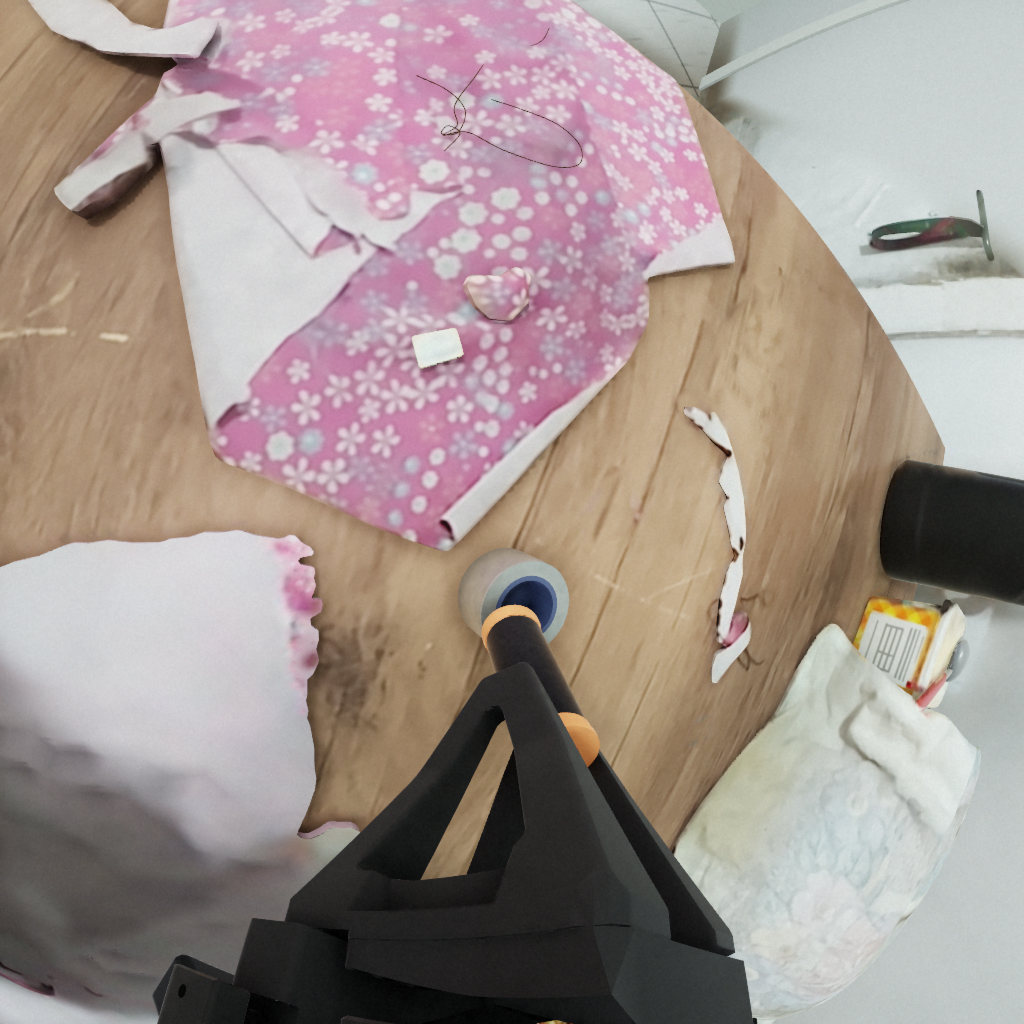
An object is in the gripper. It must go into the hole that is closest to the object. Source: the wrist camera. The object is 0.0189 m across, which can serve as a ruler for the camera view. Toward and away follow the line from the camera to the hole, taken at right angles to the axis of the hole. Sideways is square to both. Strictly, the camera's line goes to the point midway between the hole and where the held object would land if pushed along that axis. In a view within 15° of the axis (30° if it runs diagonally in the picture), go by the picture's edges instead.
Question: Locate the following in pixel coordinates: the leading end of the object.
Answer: (510, 629)
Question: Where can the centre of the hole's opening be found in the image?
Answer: (527, 609)
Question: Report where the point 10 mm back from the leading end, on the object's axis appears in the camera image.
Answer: (517, 646)
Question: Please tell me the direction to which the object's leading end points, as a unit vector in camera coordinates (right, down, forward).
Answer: [-0.21, -0.32, 0.92]
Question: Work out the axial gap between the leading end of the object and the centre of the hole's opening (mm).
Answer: 7
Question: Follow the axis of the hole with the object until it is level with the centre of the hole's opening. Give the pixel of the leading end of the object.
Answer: (501, 622)
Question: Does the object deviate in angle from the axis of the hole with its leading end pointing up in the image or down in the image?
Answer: up
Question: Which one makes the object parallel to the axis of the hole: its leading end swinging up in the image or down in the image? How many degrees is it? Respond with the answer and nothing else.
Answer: 17 deg down
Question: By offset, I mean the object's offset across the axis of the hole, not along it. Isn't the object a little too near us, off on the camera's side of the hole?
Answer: Yes
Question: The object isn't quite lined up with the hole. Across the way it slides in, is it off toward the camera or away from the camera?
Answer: toward
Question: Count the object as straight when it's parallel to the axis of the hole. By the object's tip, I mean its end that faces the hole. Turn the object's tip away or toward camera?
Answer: toward
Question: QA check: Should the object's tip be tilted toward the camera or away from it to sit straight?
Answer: The tip should be tilted 5° toward the camera.
